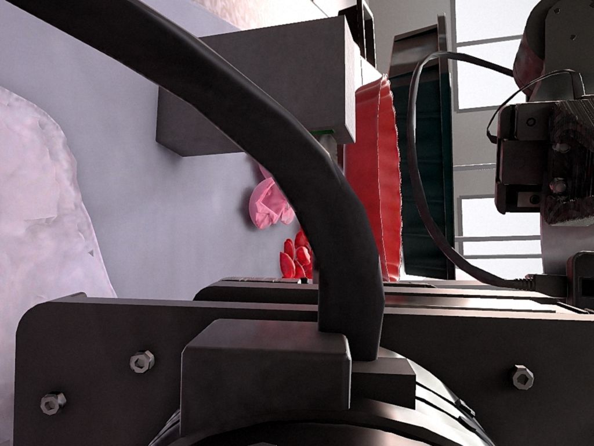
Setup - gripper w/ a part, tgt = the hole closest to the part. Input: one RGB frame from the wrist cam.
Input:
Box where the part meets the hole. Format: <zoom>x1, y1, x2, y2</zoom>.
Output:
<zoom>250, 90, 350, 190</zoom>
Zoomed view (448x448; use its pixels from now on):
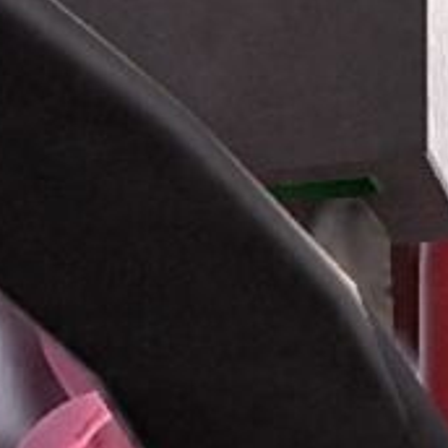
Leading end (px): (336, 199)
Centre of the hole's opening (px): (309, 190)
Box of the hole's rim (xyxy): [240, 177, 378, 202]
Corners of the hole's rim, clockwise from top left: (240, 188), (369, 177), (378, 191), (251, 202)
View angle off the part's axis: 79°
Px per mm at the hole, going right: 12.4
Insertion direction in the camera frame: [0.01, -0.99, 0.16]
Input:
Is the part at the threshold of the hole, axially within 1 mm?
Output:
Yes
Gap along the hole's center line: 0.3 mm
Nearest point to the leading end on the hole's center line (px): (309, 193)
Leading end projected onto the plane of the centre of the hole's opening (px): (336, 196)
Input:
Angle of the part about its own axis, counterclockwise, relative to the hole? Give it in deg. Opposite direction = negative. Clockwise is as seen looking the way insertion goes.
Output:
-13
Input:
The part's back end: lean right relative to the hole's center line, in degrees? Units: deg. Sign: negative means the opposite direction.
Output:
0
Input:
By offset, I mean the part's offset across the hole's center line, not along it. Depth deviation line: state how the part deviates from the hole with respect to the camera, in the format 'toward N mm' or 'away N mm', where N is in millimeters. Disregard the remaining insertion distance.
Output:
away 1.5 mm
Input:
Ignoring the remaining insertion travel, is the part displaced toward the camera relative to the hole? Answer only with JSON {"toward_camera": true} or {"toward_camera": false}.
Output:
{"toward_camera": false}
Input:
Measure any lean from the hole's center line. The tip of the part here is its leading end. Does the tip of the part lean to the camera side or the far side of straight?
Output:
It leans to the camera side, by 8°.
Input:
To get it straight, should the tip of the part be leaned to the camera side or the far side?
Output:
Lean it 8° to the far side.
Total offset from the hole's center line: 2.7 mm
